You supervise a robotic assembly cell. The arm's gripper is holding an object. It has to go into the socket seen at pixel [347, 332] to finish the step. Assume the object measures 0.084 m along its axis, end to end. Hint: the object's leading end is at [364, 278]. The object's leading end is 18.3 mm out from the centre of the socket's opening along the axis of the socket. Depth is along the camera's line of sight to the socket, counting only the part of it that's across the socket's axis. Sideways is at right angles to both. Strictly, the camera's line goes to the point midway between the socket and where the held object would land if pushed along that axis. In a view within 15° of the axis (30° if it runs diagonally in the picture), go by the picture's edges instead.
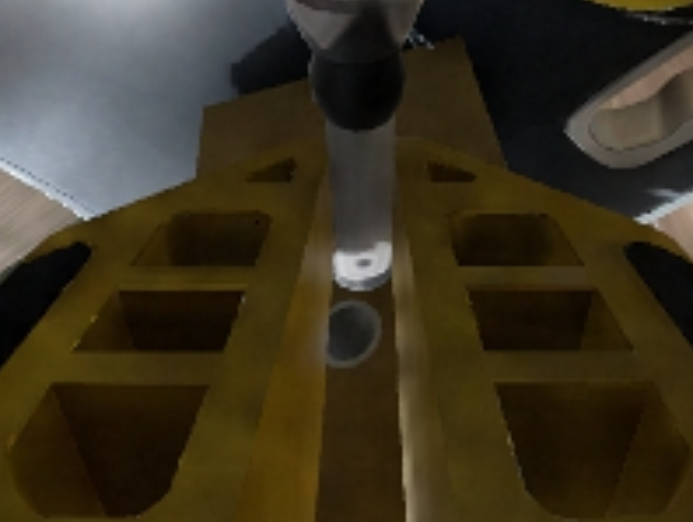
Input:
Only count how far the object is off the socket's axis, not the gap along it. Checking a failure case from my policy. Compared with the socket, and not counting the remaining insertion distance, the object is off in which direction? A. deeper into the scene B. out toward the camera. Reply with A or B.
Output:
B

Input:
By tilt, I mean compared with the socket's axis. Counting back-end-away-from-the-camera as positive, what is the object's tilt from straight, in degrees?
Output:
-7 degrees
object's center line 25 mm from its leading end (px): [362, 174]
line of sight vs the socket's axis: 30 degrees
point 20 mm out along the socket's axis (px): [311, 270]
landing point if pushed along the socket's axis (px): [392, 335]
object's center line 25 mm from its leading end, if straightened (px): [313, 177]
